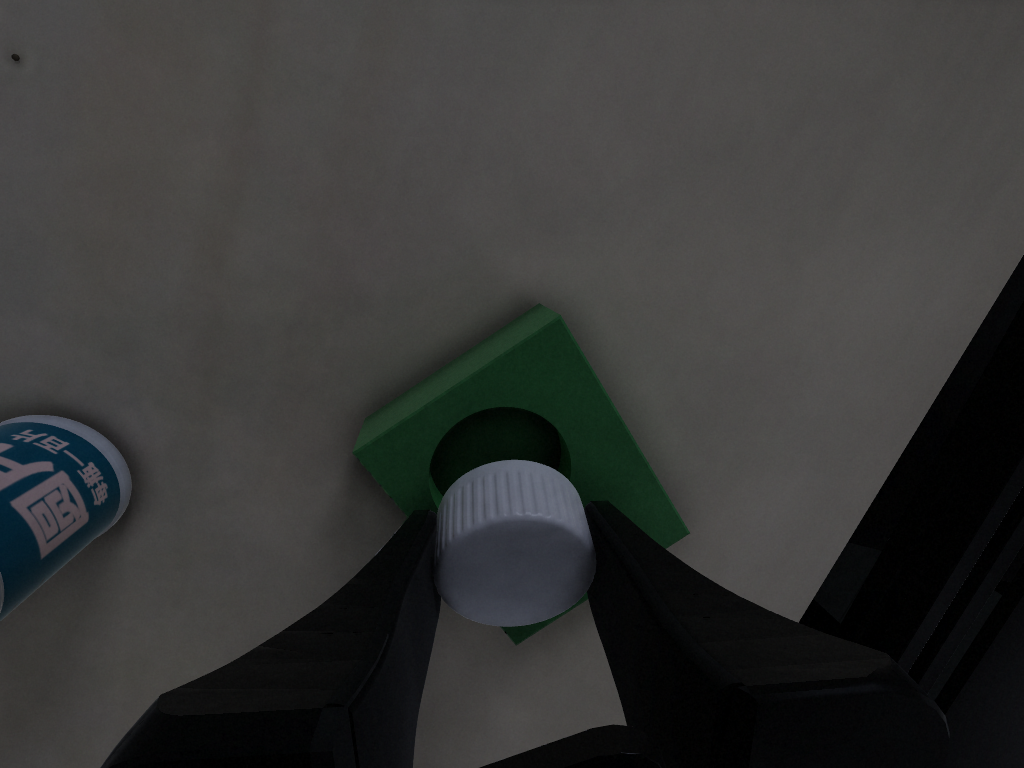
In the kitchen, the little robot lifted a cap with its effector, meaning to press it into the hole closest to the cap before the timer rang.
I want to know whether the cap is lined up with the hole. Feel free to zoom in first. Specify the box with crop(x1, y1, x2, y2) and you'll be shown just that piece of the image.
crop(360, 330, 660, 630)
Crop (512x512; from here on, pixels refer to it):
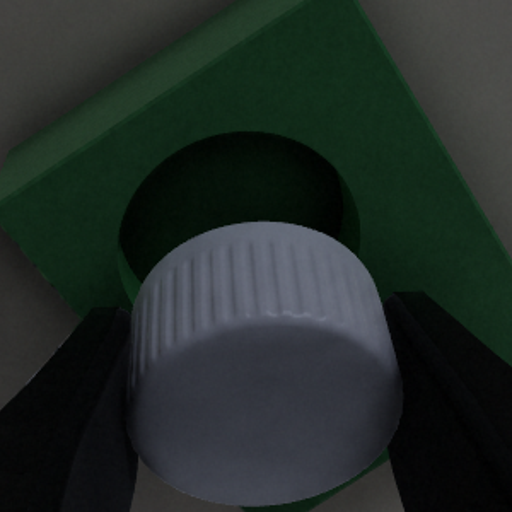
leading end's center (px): (256, 318)
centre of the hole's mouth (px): (241, 247)
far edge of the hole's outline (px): (271, 348)
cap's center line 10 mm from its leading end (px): (261, 371)
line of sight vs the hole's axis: 28°
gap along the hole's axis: 9.8 mm
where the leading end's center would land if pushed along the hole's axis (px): (246, 284)
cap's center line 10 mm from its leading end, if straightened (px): (267, 358)
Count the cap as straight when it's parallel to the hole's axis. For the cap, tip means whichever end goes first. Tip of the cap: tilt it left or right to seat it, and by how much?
Left by 7°
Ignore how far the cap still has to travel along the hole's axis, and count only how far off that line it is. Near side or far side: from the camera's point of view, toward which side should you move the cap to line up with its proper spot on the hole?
Near side
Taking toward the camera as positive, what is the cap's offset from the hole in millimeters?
-6.4 mm
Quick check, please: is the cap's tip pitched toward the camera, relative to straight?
Yes
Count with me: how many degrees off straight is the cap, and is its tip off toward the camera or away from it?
11 degrees, toward the camera.
